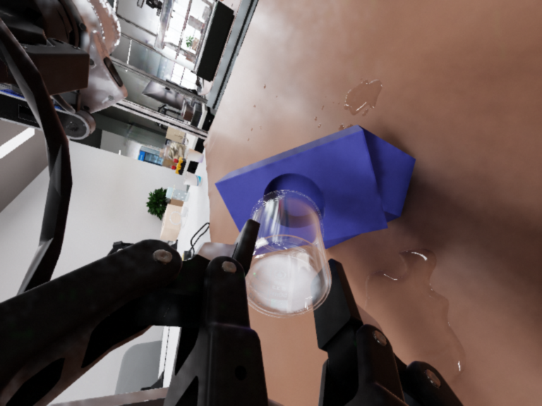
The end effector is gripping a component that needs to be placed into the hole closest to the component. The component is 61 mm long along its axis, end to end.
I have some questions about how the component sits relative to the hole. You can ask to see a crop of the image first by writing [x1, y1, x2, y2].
[170, 120, 360, 310]
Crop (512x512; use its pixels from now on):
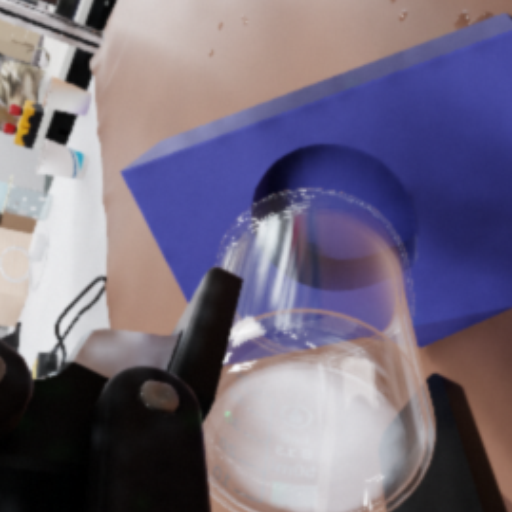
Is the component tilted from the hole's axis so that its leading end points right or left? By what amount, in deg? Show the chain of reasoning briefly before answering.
Leading end at [317, 280]
50 mm back along its center line: [315, 414]
If it were straight, that would be at [273, 417]
The difference has a component of 38.2 px right
At about 5.58 px/mm, that's 38.2 / 5.58 = 6.8 mm
Its tail end leans asin(6.8 / 50) = 8° that way, so its leading end points left
Answer: 8° left
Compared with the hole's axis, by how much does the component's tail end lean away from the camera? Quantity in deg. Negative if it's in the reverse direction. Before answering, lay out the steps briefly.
If it were straight, the component would be seen about 32° from end-on
It's seen about 29° from end-on
Its tail end leans 32 - 29 = 3° towards the camera, so its leading end points away from the camera
Answer: -3
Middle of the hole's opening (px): [335, 225]
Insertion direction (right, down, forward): [0.22, -0.42, 0.88]
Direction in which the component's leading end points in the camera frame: [0.08, -0.40, 0.91]
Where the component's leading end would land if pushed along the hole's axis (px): [334, 225]
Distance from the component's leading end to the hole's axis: 0.2 mm
